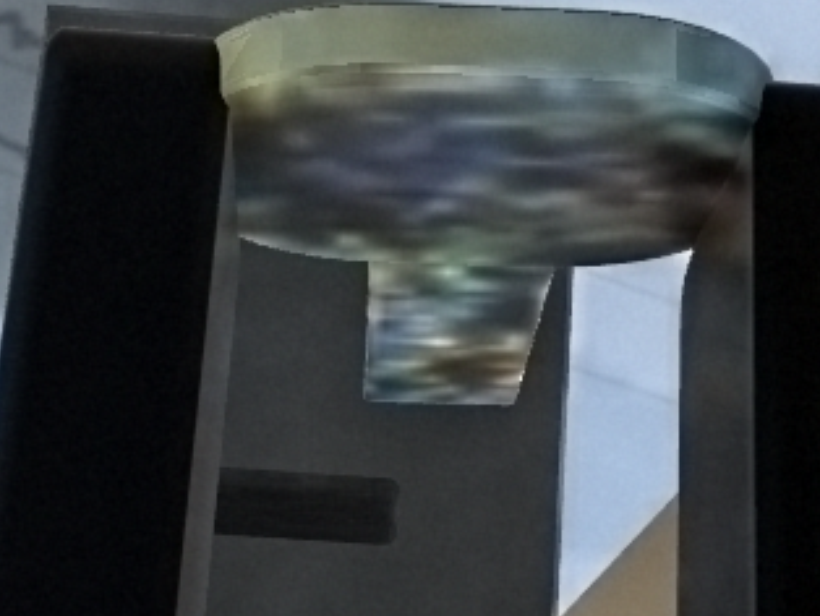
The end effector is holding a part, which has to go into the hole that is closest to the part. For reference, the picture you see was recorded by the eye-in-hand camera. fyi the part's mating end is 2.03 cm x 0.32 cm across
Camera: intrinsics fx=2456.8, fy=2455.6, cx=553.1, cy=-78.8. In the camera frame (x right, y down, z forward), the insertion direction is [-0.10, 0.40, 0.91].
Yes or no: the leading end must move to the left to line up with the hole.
yes
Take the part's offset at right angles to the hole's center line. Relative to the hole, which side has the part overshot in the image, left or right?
Right
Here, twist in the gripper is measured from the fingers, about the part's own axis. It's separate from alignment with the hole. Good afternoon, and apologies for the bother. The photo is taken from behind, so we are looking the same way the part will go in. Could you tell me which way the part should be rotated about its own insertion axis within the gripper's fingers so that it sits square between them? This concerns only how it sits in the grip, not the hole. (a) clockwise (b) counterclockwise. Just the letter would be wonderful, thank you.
a
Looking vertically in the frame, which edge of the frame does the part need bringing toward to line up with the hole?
The bottom edge
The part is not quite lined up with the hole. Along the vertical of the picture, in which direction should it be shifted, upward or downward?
Downward
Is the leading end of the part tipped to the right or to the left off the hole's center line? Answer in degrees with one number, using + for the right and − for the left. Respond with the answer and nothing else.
0.6
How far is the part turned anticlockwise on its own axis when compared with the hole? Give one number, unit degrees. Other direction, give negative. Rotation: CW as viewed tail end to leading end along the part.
2.3
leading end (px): (440, 376)
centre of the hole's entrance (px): (234, 501)
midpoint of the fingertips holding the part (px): (474, 168)
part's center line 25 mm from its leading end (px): (463, 255)
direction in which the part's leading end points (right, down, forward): [-0.09, 0.40, 0.91]
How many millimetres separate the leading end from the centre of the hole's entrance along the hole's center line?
Can't tell exactly from nearly end-on: about 20 to 38 mm. A side view would settle it.
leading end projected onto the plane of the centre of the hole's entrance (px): (418, 468)
